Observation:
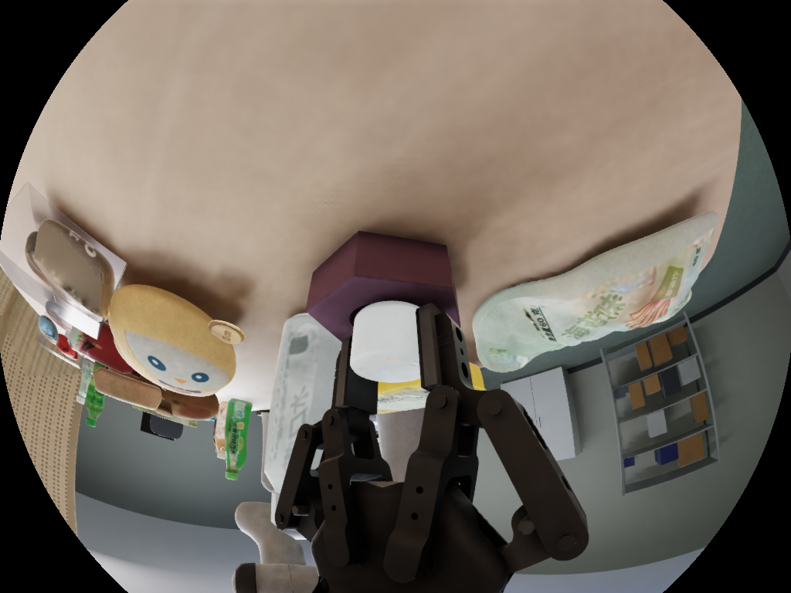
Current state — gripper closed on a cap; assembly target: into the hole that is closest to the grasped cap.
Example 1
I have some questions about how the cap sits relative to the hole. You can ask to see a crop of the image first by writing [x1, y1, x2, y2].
[270, 240, 460, 430]
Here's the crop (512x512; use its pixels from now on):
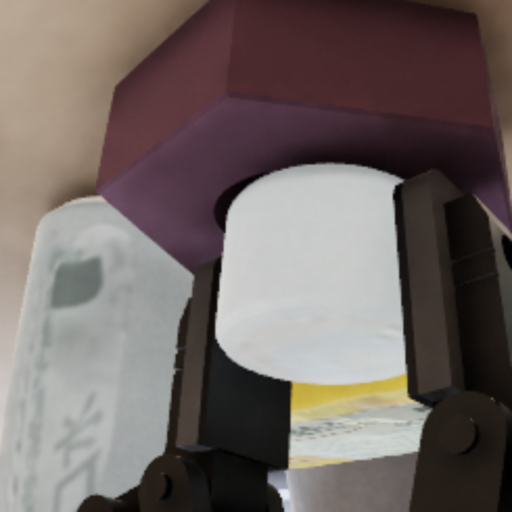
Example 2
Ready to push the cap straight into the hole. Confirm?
No. Swing the cap's tail end 5 degrees away from the camera, pivoting on its leading end. Move the cap 3.0 mm left and 6.2 mm away from the camera. Then guide it straight in.
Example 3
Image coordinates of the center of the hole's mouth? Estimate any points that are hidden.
(315, 218)
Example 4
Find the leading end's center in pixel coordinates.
(331, 221)
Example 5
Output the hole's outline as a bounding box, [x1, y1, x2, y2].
[214, 167, 416, 259]
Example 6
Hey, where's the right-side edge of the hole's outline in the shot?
(417, 219)
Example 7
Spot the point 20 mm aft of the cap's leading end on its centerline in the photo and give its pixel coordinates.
(330, 323)
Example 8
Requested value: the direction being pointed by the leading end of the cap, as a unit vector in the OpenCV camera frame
[0.01, -0.80, 0.60]
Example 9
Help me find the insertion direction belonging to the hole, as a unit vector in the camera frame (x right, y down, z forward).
[0.00, -0.85, 0.53]
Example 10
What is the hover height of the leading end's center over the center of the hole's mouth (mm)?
3.6 mm
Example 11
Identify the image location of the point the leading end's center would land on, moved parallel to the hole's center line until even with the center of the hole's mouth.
(331, 203)
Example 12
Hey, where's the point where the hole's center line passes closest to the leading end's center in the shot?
(315, 236)
